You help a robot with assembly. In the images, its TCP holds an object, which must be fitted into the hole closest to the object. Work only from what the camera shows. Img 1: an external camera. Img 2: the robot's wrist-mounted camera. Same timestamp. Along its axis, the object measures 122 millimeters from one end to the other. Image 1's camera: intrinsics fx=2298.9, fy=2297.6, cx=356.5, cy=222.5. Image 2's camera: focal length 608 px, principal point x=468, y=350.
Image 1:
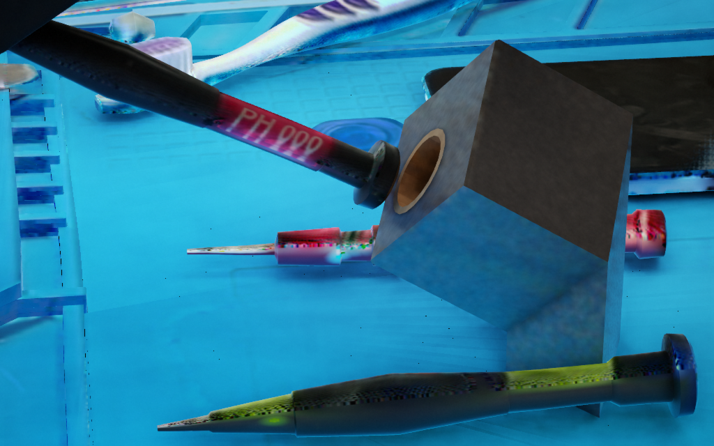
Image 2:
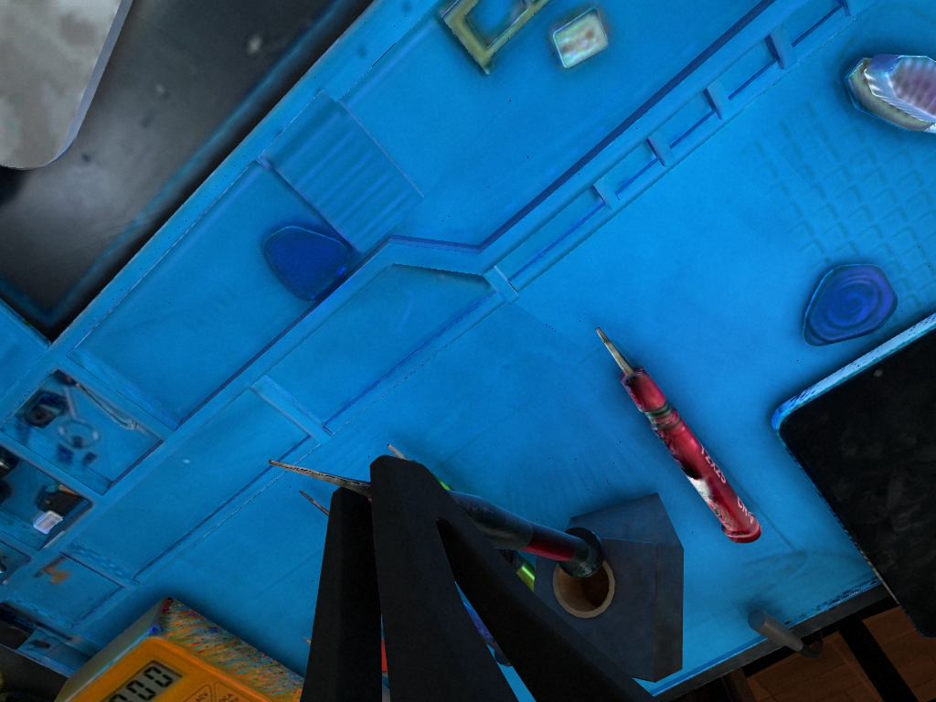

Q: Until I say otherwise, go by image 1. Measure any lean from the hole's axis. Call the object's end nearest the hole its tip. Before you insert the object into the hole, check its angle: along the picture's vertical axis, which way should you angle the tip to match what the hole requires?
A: Down
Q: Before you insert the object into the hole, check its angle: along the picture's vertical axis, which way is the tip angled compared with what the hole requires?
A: Up
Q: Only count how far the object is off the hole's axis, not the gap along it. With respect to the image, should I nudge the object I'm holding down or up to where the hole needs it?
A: up
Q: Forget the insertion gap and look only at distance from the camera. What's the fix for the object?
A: Move it toward the camera.
